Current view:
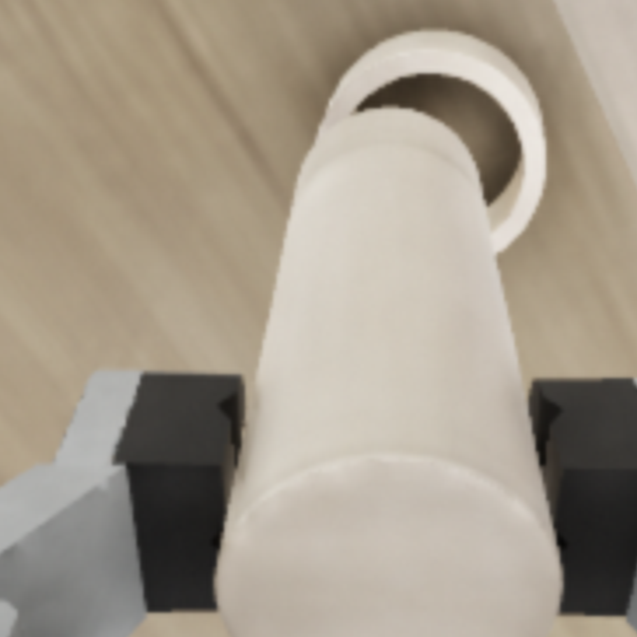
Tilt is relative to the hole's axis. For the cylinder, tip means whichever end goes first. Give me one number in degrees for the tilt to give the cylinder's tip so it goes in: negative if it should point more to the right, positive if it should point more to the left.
-6°
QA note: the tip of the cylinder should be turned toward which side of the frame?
Right
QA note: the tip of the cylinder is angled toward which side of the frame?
Left
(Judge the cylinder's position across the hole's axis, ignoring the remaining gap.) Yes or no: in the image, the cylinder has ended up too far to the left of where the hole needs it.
Yes
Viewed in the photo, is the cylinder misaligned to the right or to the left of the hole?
Left
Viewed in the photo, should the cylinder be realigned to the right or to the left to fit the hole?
Right
